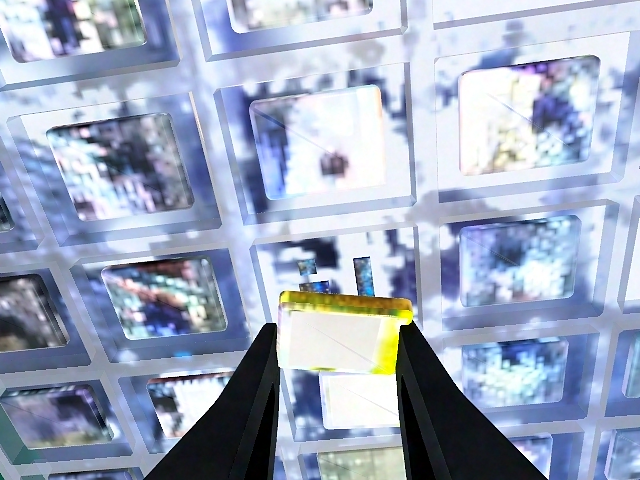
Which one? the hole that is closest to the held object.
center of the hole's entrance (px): (339, 291)
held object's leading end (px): (340, 326)
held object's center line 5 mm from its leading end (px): (341, 342)
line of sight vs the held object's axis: 51°
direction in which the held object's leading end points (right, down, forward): [0.02, -0.66, 0.75]
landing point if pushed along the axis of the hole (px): (339, 290)

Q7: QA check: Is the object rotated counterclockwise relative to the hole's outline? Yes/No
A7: No

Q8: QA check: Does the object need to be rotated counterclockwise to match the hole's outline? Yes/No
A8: Yes

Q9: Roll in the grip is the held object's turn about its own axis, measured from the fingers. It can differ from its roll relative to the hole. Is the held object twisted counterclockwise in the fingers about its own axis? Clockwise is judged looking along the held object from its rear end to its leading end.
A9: no

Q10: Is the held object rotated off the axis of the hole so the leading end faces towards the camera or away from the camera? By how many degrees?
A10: towards, 13°

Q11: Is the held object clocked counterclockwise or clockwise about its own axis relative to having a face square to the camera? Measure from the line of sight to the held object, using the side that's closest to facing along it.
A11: clockwise
